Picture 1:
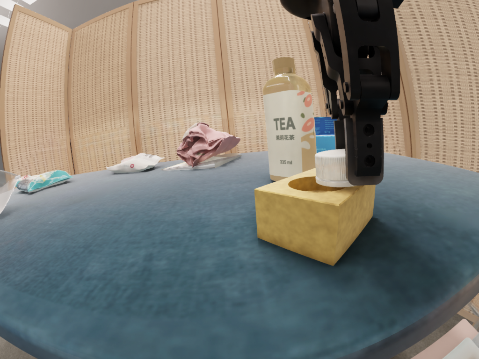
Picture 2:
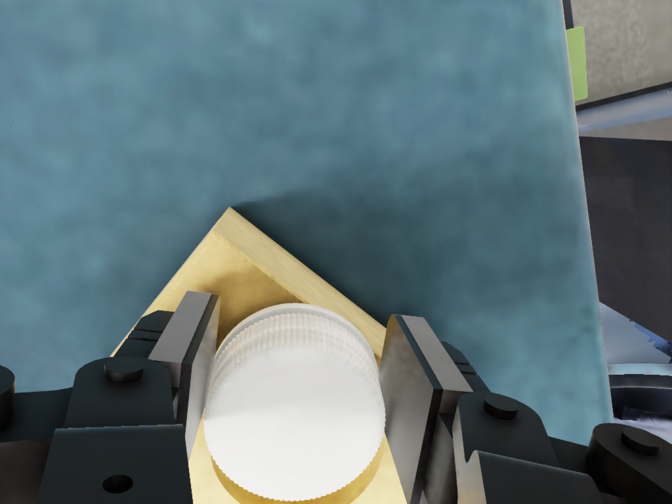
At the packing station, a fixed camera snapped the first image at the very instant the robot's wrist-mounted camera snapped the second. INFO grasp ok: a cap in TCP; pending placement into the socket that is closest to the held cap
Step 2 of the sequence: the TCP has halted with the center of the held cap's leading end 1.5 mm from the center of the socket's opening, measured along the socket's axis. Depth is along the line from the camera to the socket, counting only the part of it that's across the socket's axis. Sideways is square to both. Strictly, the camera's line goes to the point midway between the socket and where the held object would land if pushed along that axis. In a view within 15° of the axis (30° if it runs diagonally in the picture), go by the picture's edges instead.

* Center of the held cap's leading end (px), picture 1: (342, 179)
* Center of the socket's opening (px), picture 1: (318, 183)
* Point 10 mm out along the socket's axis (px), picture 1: (318, 168)
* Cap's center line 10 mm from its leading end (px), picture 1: (342, 164)
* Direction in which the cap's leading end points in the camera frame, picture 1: [0.15, 0.97, 0.20]
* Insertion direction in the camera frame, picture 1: [0.09, 0.97, 0.22]
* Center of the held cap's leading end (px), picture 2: (294, 380)
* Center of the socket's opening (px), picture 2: (298, 445)
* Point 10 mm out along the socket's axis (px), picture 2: (299, 470)
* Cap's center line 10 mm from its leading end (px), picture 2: (295, 403)
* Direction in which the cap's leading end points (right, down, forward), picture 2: [-0.08, -0.28, 0.96]
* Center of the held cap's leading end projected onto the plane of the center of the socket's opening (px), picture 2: (294, 377)
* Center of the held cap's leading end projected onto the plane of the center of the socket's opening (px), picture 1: (342, 181)

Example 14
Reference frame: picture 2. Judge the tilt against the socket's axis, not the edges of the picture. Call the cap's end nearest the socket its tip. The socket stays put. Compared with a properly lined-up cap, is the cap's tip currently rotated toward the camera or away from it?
The tip is rotated 4° toward the camera.

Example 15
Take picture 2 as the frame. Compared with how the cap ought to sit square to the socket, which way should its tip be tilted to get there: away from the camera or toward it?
Away from the camera

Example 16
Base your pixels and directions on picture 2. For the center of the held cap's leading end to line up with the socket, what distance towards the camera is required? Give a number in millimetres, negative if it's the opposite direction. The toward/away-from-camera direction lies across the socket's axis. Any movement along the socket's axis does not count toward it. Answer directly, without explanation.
-18

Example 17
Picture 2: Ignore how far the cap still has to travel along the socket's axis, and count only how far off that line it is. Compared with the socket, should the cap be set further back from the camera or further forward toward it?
Further back

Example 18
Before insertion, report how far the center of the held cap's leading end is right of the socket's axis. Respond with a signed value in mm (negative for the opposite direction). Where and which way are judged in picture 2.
0
